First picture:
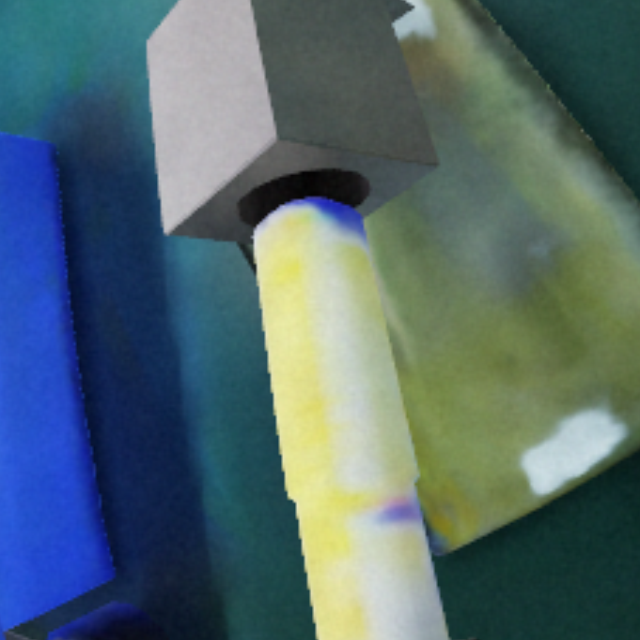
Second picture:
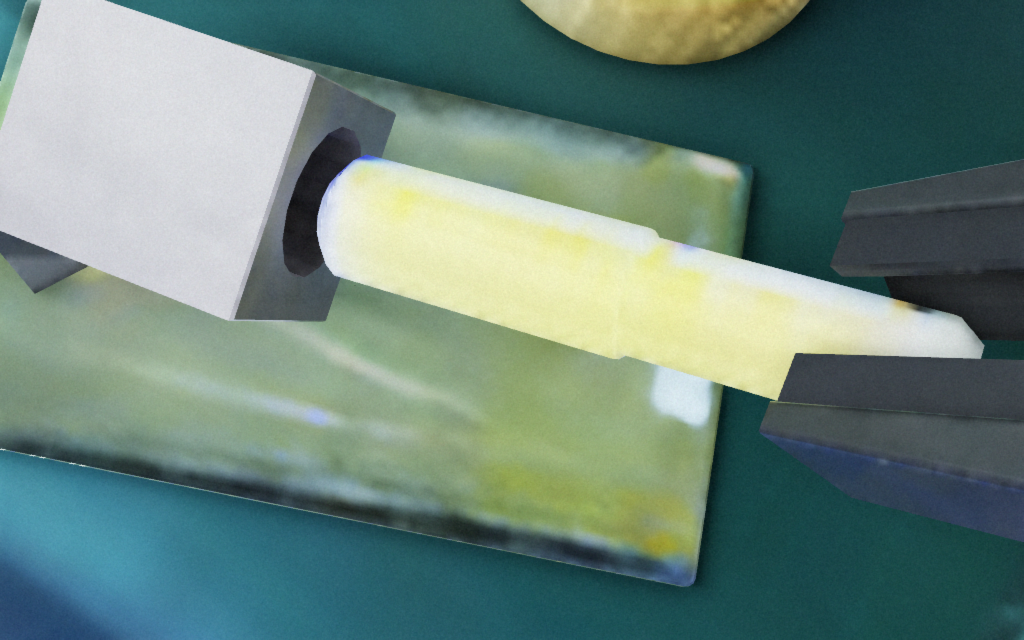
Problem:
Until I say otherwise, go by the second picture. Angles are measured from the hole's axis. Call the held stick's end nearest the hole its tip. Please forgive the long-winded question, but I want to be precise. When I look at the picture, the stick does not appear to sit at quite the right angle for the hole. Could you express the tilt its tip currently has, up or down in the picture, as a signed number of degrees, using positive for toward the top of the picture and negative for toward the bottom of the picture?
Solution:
-3.9°
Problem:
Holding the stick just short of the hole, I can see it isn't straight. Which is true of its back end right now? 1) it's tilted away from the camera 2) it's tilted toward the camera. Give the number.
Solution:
2
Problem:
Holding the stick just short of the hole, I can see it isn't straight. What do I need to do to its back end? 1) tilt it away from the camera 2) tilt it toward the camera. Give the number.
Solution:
1
